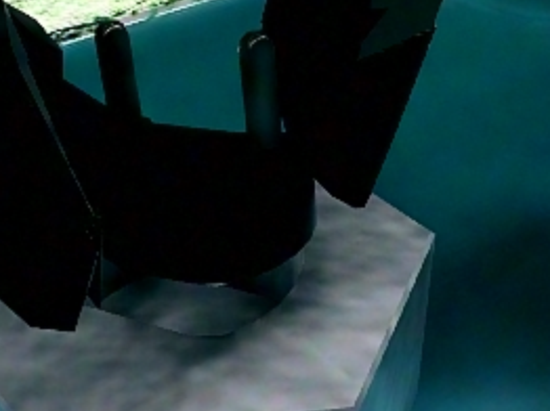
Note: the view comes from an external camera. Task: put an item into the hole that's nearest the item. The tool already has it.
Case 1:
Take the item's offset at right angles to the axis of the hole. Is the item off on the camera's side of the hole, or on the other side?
the camera's side

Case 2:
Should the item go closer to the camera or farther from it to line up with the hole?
Farther

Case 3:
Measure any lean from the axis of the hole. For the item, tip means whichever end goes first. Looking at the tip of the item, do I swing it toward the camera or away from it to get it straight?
Away

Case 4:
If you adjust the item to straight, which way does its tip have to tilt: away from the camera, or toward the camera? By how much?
Away from the camera, 5.7 degrees

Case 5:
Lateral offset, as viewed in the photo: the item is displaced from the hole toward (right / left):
Right

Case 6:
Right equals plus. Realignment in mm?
-3.7 mm
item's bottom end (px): (206, 229)
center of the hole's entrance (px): (180, 254)
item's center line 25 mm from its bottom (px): (183, 50)
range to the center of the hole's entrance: 13.5 cm
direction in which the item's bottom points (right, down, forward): [0.07, 0.86, 0.50]
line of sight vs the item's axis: 58.6°
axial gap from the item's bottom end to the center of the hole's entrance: 6.3 mm
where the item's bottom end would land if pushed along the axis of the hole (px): (208, 267)
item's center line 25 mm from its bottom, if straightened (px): (197, 57)
